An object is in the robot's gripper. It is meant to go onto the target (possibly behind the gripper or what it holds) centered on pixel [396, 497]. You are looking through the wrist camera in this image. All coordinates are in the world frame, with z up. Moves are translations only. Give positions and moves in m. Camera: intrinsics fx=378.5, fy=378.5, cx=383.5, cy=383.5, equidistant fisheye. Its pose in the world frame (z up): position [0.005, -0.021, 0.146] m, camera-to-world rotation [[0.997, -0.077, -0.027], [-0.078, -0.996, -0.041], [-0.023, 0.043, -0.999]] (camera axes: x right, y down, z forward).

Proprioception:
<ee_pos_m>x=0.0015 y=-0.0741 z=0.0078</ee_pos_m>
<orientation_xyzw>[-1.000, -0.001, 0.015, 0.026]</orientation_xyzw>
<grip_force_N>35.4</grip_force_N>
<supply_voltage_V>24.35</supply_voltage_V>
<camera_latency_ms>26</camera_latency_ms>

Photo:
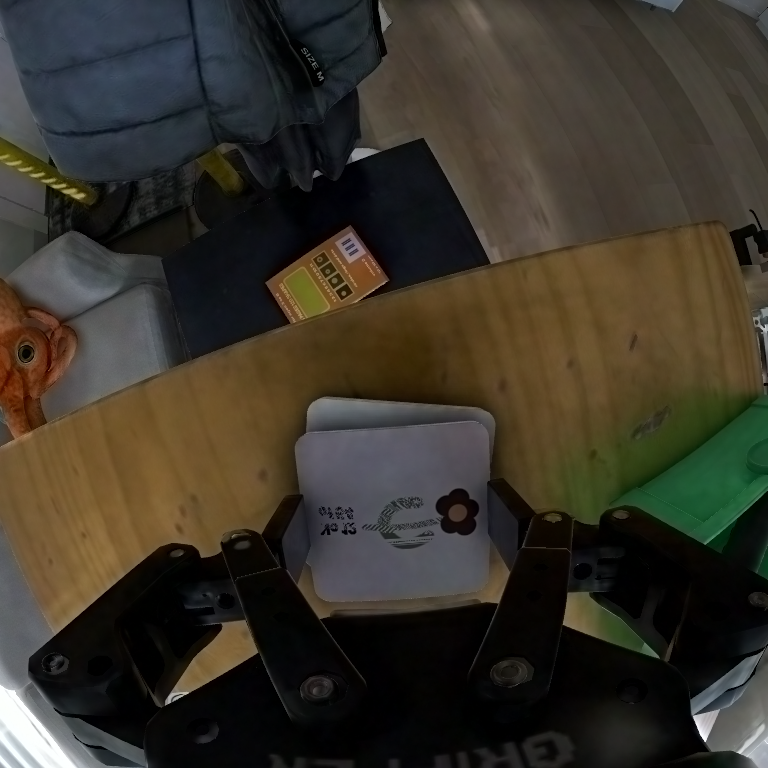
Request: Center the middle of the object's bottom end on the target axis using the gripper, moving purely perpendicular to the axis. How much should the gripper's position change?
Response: x=0.0003 y=0.0076 z=0.0000
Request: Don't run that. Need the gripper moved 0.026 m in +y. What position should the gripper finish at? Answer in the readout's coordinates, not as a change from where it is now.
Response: x=0.0015 y=-0.0481 z=0.0078
